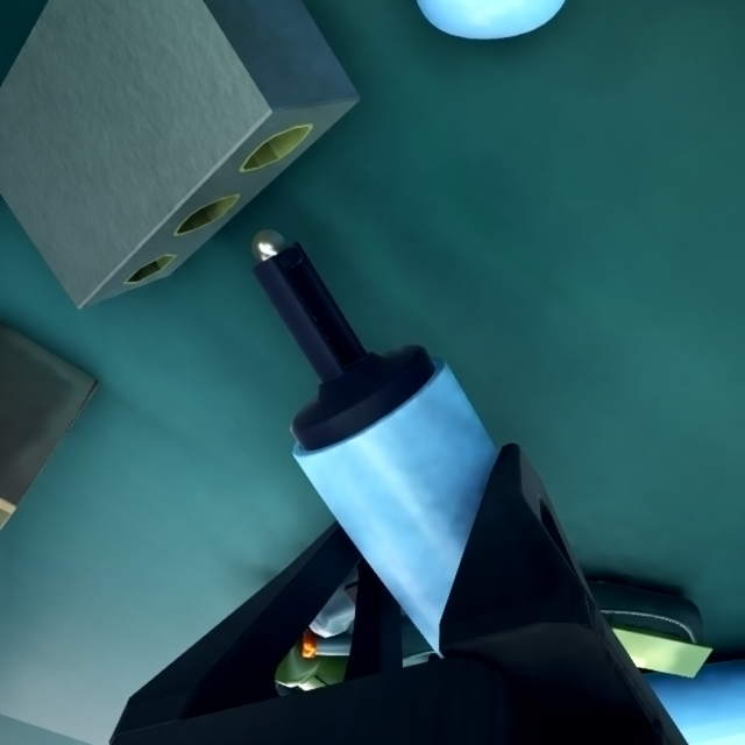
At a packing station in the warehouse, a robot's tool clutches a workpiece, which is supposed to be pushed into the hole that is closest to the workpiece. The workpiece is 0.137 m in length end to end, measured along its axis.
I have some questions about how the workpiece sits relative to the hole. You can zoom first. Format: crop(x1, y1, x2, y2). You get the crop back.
crop(110, 120, 390, 400)
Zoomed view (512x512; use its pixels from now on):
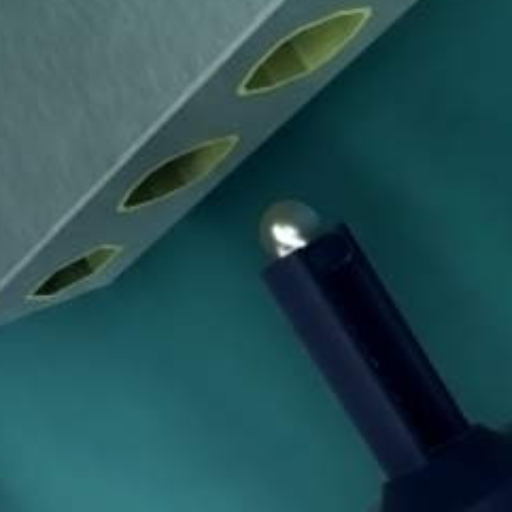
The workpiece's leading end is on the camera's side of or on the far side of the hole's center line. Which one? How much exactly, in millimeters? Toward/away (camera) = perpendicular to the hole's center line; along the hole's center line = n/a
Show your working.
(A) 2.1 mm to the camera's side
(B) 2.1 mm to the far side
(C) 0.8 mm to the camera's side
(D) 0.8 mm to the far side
Leading end at x=274, y=204, hole at x=178, y=173
Gap along the axis ≈ 8.3 mm
Pushed straight in, it lands at x=235, y=143
Its miss has a component of 4.3 px away from the camera
Scale that way ≈ 2.07 px/mm
Offset = 4.3 / 2.07 = 2.1 mm
Answer: B
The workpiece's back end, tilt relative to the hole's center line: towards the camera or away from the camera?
Away
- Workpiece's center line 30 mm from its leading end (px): x=408, y=419
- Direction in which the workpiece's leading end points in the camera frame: [-0.52, -0.84, -0.19]
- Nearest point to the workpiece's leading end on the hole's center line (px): x=218, y=235
